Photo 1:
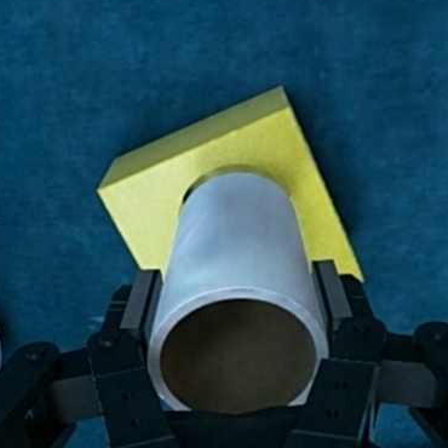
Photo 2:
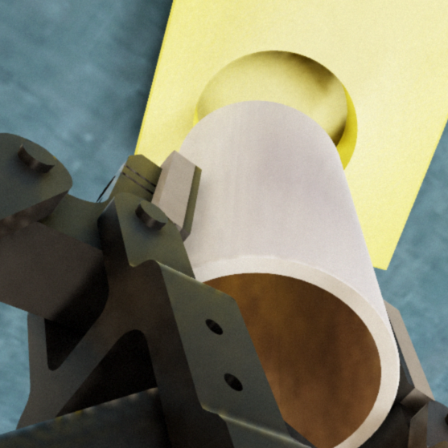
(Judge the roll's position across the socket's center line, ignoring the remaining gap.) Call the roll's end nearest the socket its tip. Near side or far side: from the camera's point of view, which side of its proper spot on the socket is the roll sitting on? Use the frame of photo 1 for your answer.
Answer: Near side

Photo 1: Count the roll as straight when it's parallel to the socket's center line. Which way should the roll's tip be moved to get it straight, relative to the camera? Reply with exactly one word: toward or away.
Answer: toward
